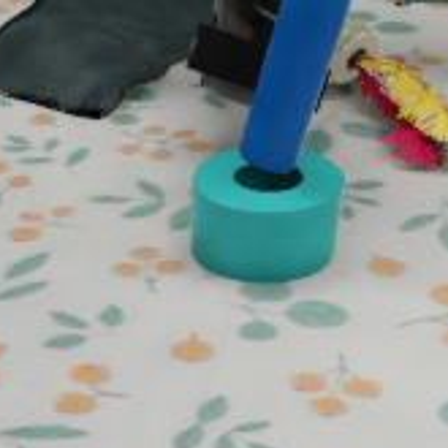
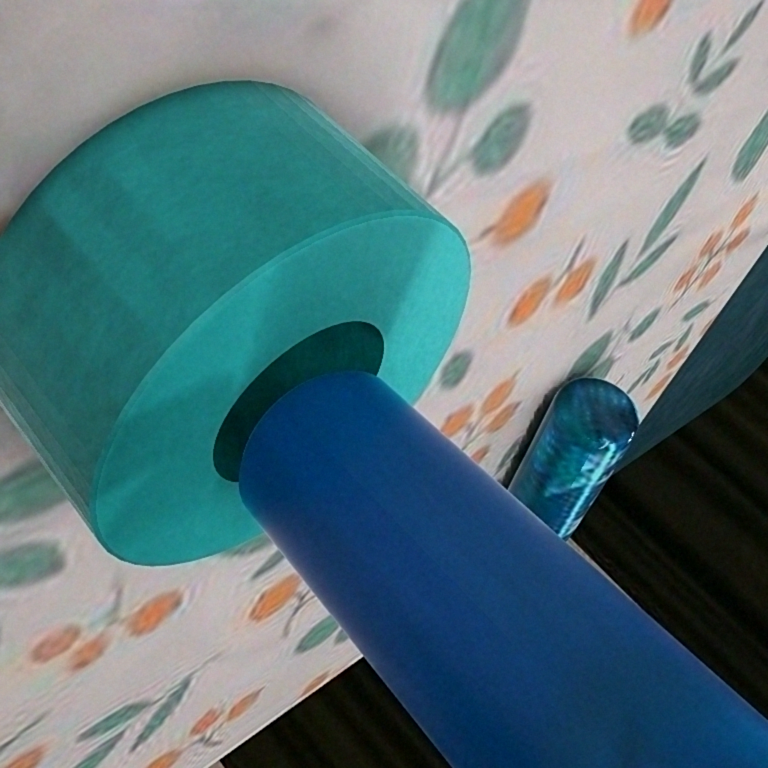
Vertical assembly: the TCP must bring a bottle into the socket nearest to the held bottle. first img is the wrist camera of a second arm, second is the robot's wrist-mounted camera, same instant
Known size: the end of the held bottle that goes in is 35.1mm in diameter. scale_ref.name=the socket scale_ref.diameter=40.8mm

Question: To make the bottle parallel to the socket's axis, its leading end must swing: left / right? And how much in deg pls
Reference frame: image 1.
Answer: Right, 14 degrees
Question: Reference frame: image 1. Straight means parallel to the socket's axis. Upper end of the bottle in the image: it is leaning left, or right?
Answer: right
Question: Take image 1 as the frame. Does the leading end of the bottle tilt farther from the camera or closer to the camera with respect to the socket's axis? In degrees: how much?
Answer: Closer, 7 degrees
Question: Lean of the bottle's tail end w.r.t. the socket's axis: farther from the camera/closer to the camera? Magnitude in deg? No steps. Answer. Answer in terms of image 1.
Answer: Farther, 7 degrees
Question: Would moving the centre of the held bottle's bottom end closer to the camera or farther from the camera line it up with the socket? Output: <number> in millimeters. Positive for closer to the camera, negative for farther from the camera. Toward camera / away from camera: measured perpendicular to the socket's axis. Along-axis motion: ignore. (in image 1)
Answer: 2
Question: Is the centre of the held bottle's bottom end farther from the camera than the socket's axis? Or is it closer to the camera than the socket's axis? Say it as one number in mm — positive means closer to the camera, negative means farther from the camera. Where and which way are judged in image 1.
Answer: -2
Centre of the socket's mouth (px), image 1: (268, 176)
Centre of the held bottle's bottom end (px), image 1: (265, 162)
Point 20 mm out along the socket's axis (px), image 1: (271, 139)
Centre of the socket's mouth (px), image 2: (302, 404)
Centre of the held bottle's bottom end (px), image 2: (314, 442)
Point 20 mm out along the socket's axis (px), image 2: (368, 477)
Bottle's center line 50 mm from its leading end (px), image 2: (485, 623)
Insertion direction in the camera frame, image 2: [-0.64, -0.65, 0.40]
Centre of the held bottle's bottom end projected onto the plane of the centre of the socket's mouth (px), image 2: (291, 417)
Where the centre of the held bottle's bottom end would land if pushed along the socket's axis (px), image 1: (264, 175)
